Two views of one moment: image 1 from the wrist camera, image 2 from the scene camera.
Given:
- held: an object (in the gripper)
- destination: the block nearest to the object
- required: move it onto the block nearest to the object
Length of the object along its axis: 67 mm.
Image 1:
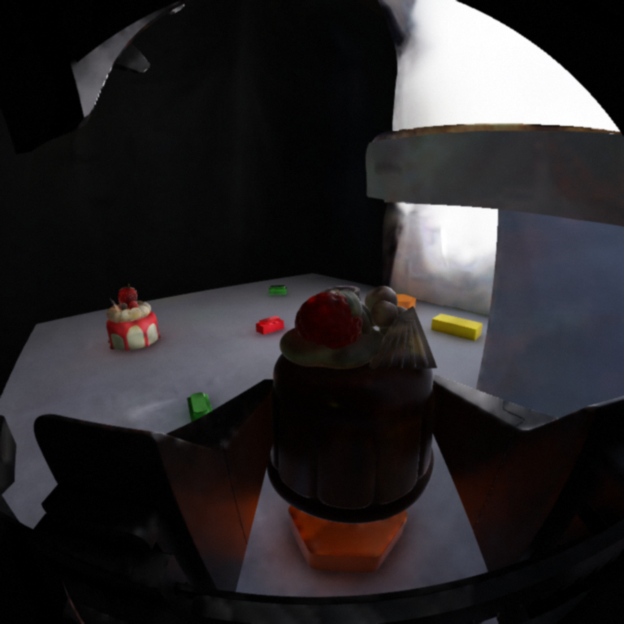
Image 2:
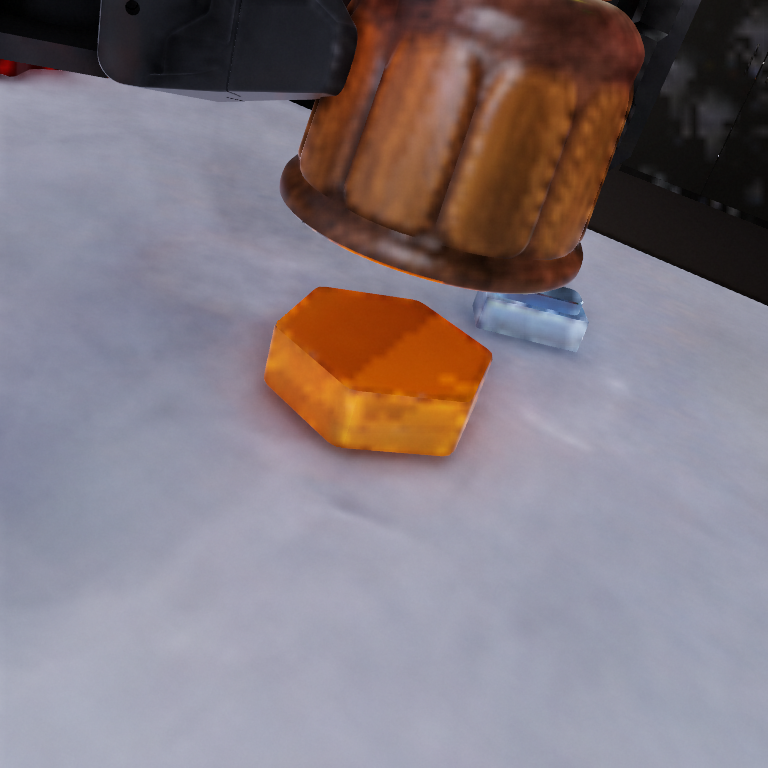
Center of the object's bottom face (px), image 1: x=351, y=460
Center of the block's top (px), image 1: x=348, y=512
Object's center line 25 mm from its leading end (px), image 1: x=354, y=407
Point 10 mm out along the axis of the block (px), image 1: x=349, y=498
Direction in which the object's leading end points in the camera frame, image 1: [0.02, 0.96, 0.28]
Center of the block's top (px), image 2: x=388, y=338
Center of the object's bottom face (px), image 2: x=430, y=224
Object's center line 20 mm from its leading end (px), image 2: x=461, y=128
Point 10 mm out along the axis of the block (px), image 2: x=400, y=299
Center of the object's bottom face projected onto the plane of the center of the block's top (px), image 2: x=393, y=346
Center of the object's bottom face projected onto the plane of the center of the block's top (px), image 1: x=347, y=506
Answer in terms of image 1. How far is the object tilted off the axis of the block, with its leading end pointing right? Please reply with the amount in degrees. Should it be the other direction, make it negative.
1
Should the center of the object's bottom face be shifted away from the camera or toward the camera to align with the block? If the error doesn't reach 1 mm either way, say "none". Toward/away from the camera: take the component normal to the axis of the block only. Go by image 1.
Toward
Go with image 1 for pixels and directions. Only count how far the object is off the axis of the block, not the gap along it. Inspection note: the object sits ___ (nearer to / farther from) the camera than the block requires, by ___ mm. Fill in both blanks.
Farther from, 3.5 mm
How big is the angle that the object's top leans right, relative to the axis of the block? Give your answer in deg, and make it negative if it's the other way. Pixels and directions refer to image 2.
1
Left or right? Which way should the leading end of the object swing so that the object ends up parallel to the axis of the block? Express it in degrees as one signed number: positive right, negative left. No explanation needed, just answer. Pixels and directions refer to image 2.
1
